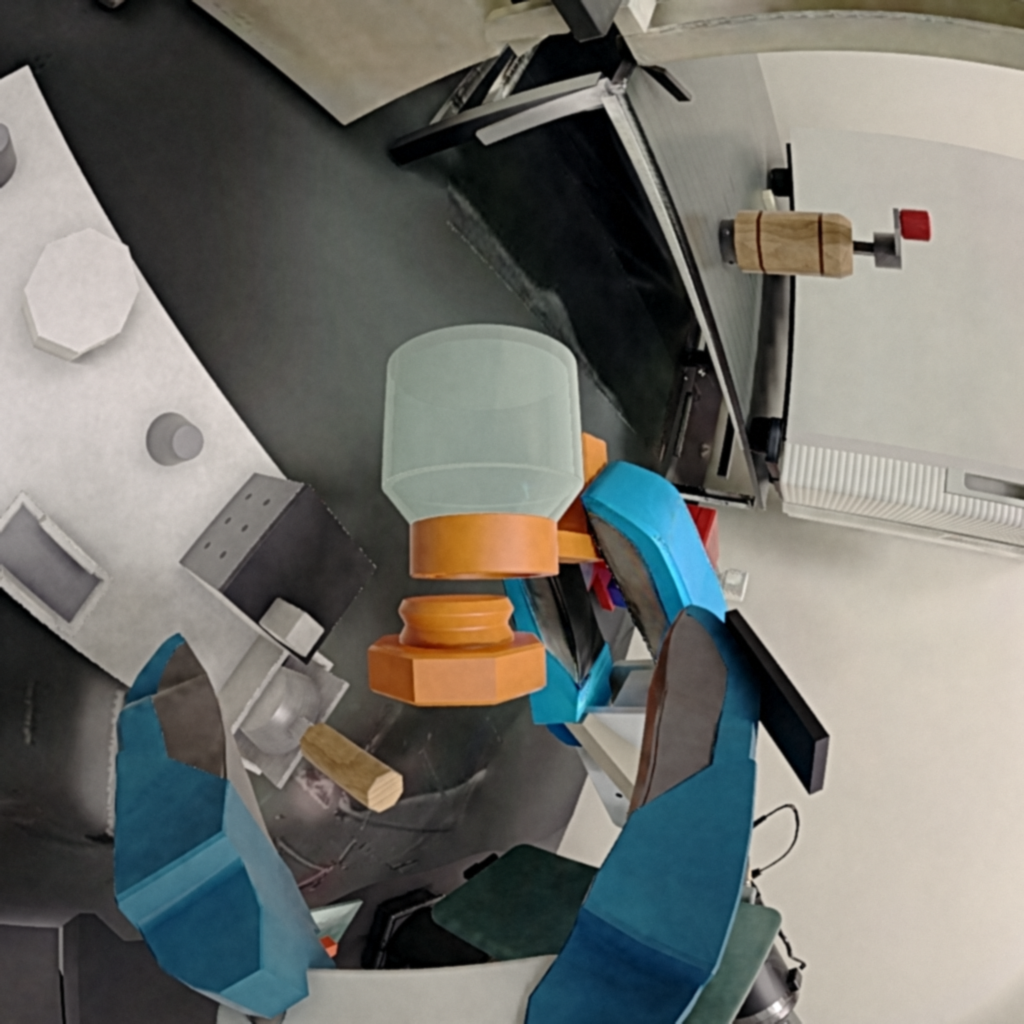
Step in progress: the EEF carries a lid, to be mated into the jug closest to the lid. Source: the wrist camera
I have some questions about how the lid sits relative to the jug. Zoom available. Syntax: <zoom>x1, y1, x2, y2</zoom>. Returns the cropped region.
<zoom>290, 500, 640, 850</zoom>
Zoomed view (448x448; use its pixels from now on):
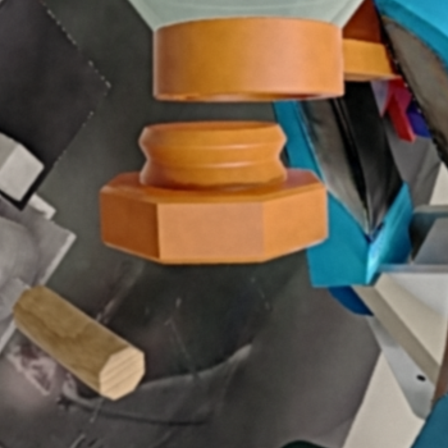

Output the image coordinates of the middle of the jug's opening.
(248, 97)

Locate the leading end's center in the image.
(212, 126)

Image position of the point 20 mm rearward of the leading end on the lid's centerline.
(215, 221)

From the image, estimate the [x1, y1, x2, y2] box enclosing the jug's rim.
[174, 93, 323, 100]

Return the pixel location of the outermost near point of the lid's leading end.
(209, 131)

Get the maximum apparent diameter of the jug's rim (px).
149 px

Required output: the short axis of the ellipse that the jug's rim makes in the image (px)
7 px

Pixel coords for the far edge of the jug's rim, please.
(247, 100)

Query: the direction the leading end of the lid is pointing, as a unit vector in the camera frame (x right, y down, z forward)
[-0.03, -0.99, 0.10]

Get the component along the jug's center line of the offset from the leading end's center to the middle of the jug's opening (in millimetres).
6.0 mm

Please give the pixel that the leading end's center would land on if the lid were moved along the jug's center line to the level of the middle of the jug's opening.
(211, 97)

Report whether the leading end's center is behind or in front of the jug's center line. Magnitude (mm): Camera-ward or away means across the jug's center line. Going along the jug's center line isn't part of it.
Can't tell exactly from this view: somewhere between 19.0 mm in front and 2.0 mm behind. A closer look or another angle would help.

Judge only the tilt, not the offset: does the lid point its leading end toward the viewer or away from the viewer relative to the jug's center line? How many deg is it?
Toward, 4°

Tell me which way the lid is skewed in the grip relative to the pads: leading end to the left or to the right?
Right

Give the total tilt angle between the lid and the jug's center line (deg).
4°
